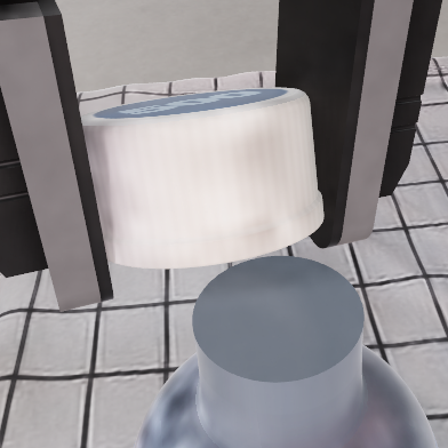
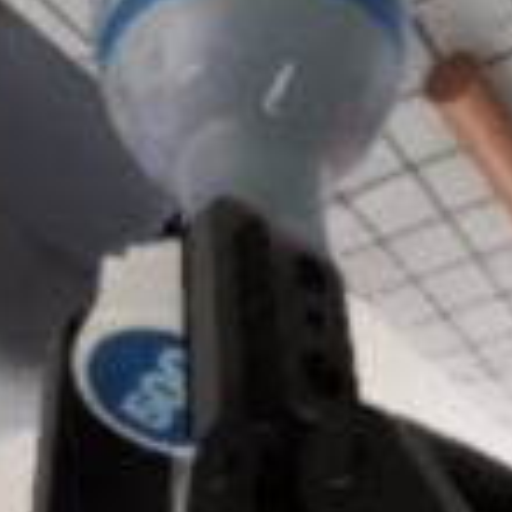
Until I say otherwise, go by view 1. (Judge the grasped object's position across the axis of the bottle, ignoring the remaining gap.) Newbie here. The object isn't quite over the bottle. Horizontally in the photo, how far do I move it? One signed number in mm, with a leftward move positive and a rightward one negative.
-8.3 mm
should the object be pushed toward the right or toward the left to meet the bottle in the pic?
toward the right
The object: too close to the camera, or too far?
Too far
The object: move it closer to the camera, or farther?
Closer
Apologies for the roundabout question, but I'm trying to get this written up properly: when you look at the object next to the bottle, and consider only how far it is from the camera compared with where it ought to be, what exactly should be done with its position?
Move it closer to the camera
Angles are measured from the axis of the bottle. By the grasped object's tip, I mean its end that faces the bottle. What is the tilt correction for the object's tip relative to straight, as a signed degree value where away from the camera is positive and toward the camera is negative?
+23.1°
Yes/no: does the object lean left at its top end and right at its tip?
yes
